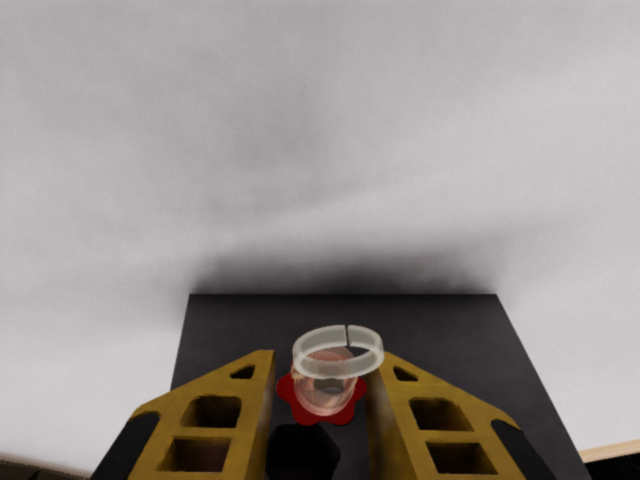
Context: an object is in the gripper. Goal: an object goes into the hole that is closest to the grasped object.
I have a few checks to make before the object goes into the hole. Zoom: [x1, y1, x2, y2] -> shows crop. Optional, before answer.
[170, 170, 480, 480]
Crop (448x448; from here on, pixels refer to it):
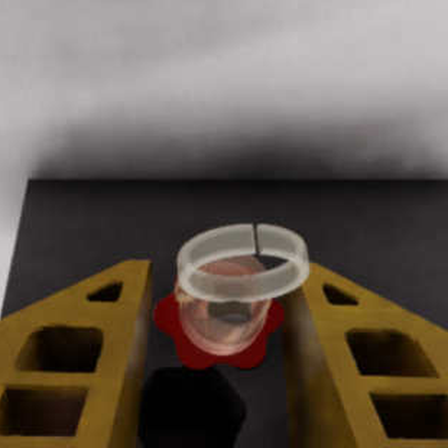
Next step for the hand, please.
Tilt the object's rear end 6° left and 9° farther from the camera, pivoting on its leading end. Move the object 3 mm left and 7 mm closer to the camera. Then slide it straight in.
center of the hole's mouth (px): [187, 412]
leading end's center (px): [217, 319]
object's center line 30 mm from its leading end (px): [251, 249]
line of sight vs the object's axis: 22°
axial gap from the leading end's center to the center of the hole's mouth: 28 mm
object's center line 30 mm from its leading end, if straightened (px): [234, 220]
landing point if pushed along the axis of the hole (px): [206, 384]
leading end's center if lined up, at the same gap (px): [196, 349]
